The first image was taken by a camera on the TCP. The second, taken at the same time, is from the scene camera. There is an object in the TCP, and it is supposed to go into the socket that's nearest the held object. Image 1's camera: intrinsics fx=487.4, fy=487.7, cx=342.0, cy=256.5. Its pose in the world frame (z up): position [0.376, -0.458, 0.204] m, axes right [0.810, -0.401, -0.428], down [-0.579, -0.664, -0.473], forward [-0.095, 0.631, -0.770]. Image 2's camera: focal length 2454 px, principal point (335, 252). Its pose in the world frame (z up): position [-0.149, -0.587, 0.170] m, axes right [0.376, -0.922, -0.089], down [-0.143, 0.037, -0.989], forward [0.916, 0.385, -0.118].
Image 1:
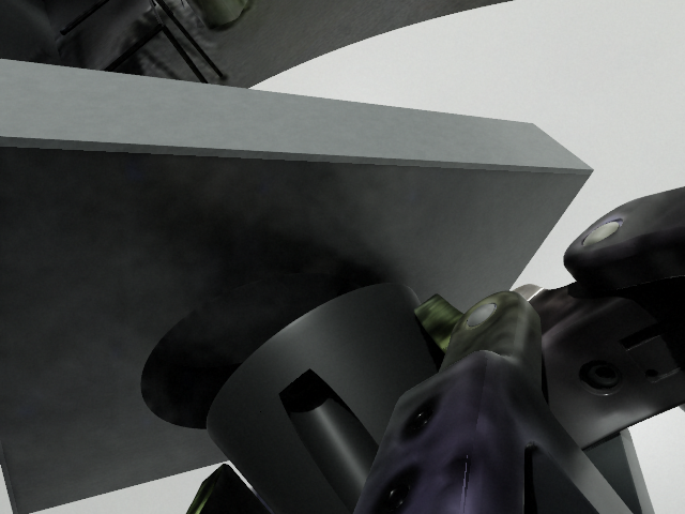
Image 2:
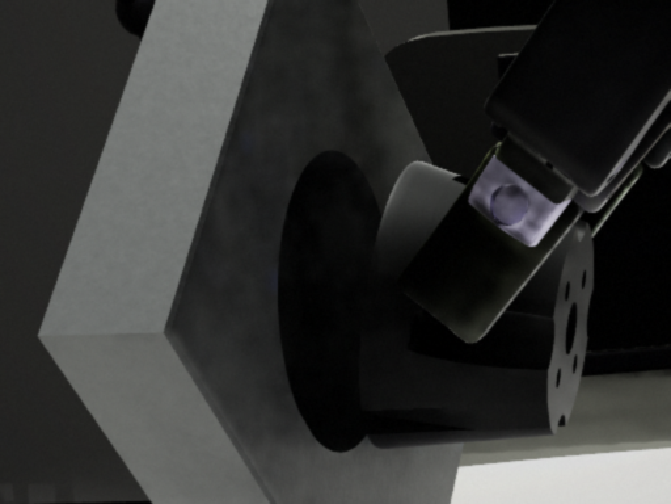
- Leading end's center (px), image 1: (320, 368)
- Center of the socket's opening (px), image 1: (268, 359)
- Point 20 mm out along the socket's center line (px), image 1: (293, 424)
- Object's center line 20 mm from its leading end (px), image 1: (364, 433)
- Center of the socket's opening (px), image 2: (339, 300)
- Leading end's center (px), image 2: (400, 304)
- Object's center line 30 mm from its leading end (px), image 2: (535, 323)
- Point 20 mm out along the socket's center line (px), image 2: (426, 298)
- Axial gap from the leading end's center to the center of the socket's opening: 9.6 mm
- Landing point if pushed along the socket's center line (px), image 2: (359, 306)
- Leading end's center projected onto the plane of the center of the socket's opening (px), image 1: (307, 339)
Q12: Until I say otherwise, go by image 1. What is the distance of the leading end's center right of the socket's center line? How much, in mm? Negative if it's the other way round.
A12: 11.7
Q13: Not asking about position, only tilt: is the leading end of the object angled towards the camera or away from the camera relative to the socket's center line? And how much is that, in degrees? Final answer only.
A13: Towards, 8°
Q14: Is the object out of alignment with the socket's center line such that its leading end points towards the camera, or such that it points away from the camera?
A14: Towards
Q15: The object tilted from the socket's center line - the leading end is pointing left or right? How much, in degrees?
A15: Left, 9°
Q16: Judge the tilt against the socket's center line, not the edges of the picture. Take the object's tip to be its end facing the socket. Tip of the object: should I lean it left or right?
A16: Right.
